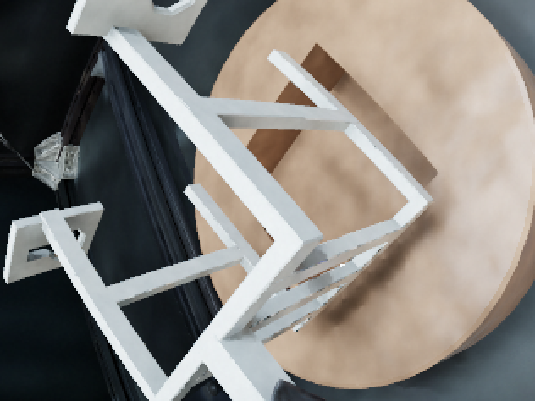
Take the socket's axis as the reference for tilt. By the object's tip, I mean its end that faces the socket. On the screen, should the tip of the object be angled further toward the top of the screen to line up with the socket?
No
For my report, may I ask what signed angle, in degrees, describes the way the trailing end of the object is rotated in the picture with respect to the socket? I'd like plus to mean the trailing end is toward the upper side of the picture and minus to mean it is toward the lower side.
-7°
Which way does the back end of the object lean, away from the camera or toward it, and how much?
Toward the camera, 11 degrees.
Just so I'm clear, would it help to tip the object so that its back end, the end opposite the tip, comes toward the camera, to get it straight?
No
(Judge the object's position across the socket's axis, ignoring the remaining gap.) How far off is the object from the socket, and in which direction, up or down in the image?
8.6 mm down
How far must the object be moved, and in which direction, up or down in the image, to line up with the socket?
8.6 mm up
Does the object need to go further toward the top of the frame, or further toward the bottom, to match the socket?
Further toward the top
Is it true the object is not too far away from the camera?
Yes
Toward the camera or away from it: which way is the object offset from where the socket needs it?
Toward
